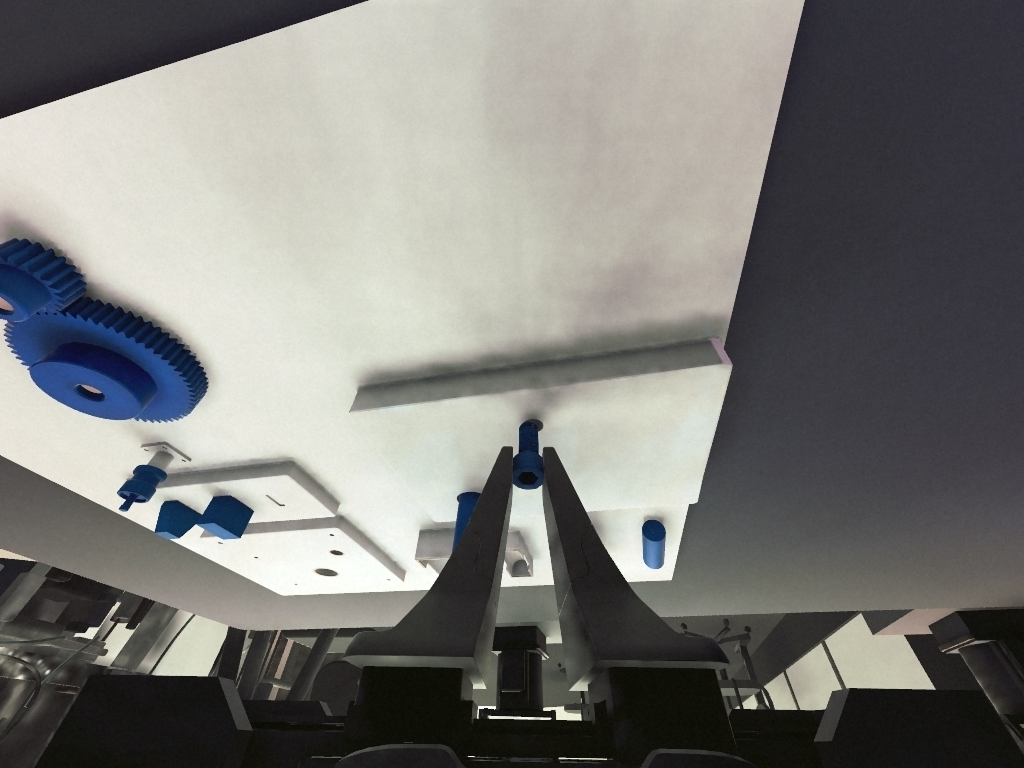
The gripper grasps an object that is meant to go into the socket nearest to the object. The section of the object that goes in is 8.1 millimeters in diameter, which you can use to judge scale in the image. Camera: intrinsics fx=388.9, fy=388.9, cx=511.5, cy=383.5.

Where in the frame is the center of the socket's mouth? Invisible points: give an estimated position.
[532, 426]

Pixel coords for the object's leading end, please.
[528, 428]

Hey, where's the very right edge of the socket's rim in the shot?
[543, 426]

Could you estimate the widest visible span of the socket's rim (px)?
21 px

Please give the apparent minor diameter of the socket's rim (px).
13 px

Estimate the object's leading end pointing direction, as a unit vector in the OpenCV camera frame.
[0.04, -0.56, 0.83]

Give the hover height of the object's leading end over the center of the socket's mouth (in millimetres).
1.5 mm

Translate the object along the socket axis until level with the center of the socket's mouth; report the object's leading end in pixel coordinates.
[528, 425]

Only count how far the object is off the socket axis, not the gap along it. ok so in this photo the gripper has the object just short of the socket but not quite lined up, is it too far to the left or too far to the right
too far to the left

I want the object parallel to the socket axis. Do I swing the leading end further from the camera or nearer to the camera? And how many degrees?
Nearer, 12°
